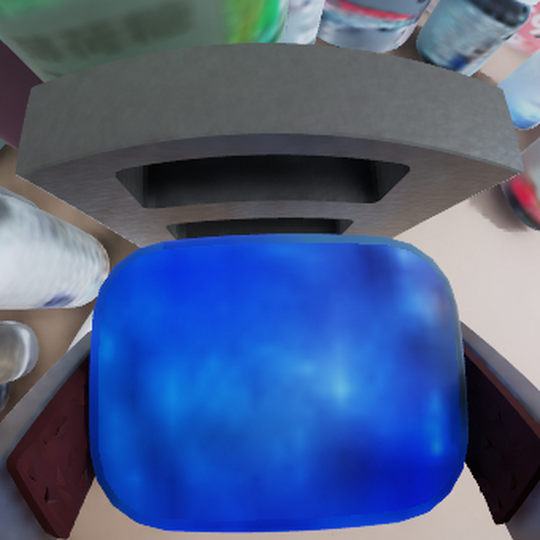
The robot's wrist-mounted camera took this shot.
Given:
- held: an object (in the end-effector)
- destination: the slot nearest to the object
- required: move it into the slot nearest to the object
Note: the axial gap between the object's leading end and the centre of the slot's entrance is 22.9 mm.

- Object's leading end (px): x=273, y=259
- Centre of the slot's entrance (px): x=263, y=181
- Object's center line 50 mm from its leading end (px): x=281, y=512
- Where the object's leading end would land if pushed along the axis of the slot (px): x=269, y=158
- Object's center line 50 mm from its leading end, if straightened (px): x=280, y=490

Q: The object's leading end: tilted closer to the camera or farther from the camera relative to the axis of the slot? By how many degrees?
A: Farther, 14°

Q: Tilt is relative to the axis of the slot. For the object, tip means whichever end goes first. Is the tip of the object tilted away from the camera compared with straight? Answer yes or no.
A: yes

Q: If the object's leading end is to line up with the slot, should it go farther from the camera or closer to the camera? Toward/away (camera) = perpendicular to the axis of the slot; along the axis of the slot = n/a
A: Farther

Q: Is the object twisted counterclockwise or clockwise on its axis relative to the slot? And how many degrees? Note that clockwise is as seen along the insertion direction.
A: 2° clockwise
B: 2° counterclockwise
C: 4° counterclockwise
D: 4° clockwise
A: B

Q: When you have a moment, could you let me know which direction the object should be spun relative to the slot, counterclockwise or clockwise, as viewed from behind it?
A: Clockwise

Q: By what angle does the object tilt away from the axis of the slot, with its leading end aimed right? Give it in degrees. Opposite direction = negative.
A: 0
